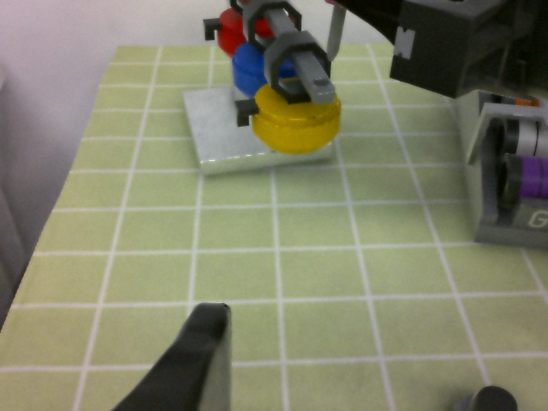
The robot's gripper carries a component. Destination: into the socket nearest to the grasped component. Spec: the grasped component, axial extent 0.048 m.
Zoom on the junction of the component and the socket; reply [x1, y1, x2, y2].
[260, 0, 380, 120]
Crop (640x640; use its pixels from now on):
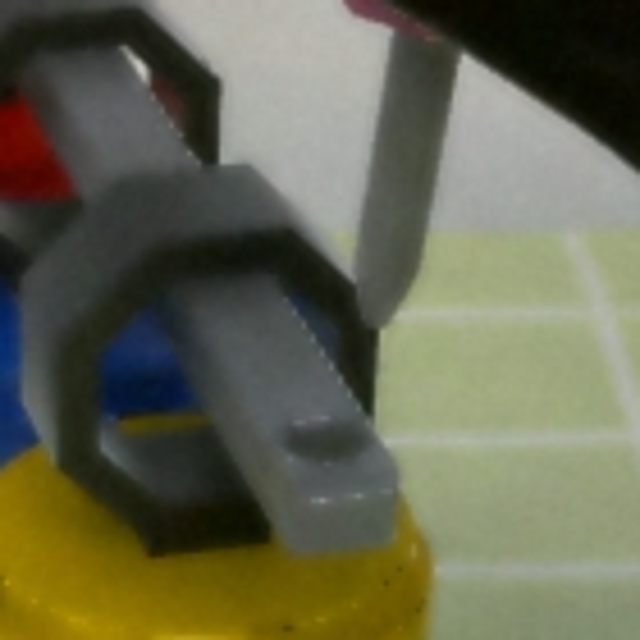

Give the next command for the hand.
Swing the component's back end 6° left, pivoting on its bottom. Move the component 0.35 cm left and 0.20 cm toward the camera. Then guide it straight in.
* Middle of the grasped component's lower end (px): (375, 324)
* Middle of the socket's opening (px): (324, 437)
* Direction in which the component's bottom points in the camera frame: [-0.11, 0.77, 0.63]

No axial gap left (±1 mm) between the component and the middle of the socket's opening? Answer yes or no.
No
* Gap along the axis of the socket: 0.91 cm
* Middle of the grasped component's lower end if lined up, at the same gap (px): (330, 333)
